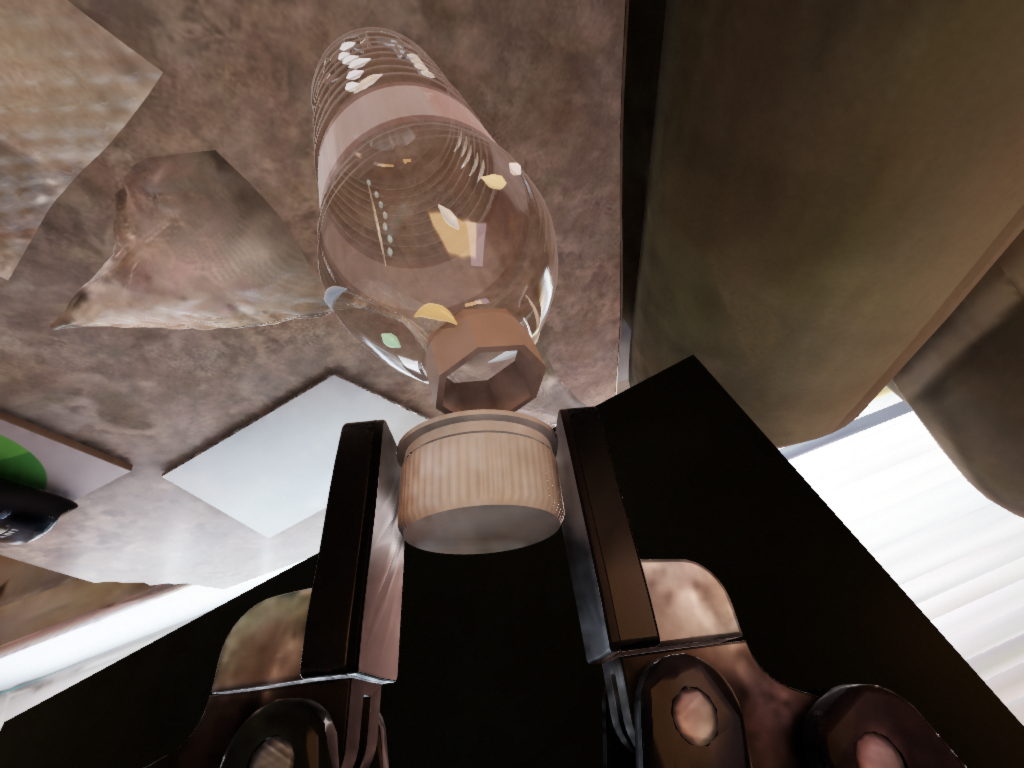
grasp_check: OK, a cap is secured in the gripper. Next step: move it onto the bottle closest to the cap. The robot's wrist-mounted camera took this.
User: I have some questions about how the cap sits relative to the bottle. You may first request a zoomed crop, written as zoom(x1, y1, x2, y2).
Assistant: zoom(320, 310, 590, 580)
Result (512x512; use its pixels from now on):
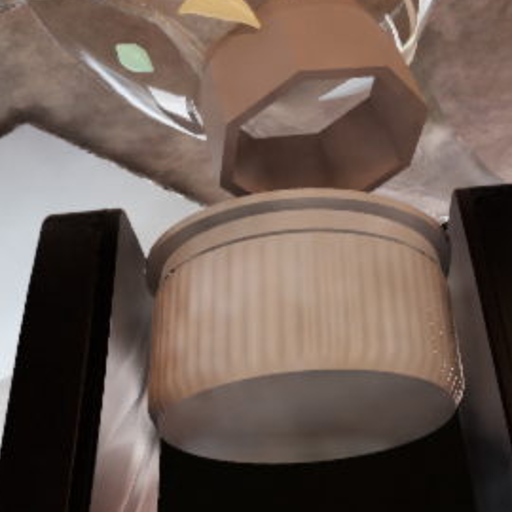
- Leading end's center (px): (301, 267)
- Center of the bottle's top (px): (325, 147)
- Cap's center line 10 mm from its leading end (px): (306, 362)
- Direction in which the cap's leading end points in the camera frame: [-0.09, -0.81, 0.58]
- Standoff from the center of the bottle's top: 12.4 mm
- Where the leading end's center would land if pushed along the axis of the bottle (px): (272, 176)
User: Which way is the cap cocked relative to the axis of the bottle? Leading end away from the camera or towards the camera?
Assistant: Towards
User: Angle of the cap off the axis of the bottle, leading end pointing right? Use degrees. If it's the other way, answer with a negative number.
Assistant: 13
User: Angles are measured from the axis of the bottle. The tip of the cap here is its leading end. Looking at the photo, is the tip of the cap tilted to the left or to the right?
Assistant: To the right.
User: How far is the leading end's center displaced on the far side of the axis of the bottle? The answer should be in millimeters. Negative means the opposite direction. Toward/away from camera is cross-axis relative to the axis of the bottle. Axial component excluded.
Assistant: 1.8
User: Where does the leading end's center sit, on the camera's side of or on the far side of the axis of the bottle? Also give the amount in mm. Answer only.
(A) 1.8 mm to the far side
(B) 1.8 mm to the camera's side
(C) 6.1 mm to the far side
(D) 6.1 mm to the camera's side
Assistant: A
